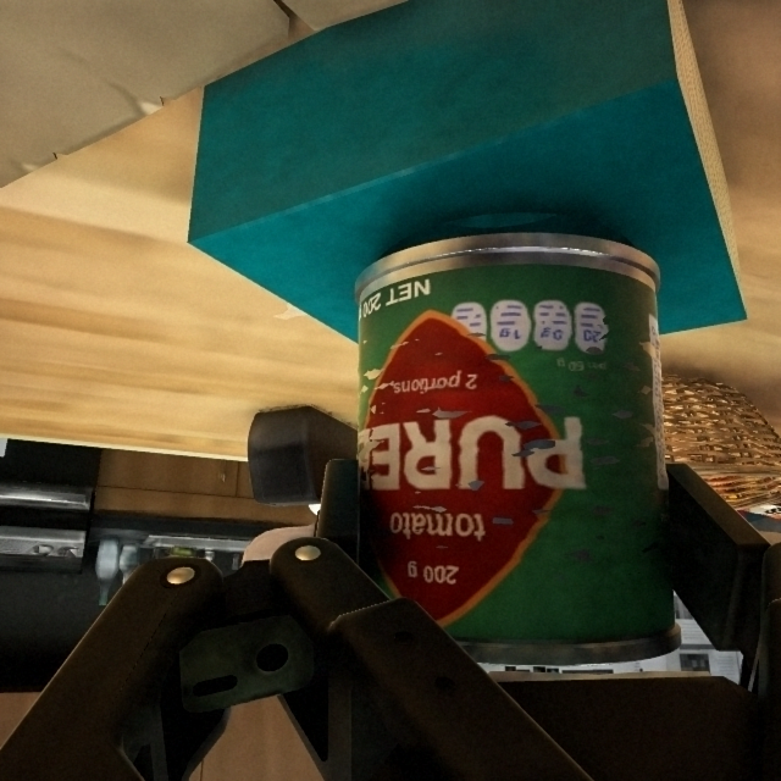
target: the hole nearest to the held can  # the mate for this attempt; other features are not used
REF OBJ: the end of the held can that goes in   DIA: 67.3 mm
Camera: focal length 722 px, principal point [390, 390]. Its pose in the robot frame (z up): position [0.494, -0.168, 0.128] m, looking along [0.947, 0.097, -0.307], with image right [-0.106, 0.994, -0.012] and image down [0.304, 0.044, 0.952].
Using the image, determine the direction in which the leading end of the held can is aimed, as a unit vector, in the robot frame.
[-0.15, -0.02, -0.99]
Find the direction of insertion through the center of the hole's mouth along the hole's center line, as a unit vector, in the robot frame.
[0.00, 0.00, -1.00]
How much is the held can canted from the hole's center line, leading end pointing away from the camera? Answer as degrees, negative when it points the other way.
-9
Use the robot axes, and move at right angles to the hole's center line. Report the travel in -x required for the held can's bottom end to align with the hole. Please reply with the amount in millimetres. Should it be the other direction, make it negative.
-17.9
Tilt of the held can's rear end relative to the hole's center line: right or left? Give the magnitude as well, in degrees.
left, 1°
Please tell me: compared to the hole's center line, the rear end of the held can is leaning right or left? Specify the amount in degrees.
left, 1°
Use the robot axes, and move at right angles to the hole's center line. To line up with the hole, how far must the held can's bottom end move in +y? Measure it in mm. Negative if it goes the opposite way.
+4.9
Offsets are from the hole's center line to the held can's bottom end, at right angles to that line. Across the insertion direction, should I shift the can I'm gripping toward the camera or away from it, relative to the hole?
I should shift it away from the camera.
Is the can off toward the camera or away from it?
toward
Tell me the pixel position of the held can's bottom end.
[502, 286]
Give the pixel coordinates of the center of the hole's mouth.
[502, 284]
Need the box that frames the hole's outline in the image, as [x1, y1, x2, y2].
[369, 212, 642, 335]
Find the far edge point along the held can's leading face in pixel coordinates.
[504, 323]
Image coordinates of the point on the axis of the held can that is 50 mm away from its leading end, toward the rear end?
[507, 509]
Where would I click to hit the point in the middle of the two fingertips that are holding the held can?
[500, 487]
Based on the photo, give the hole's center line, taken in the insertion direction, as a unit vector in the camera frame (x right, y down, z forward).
[0.01, -0.95, 0.31]
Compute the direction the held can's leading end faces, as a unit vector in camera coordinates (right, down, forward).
[0.01, -0.99, 0.16]
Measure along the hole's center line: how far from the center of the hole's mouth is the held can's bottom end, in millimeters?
9.6 mm
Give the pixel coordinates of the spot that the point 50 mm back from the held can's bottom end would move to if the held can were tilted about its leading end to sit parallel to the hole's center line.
[511, 506]
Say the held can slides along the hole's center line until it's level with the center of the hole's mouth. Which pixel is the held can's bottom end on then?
[501, 249]
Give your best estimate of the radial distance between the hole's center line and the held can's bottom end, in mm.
18.6 mm
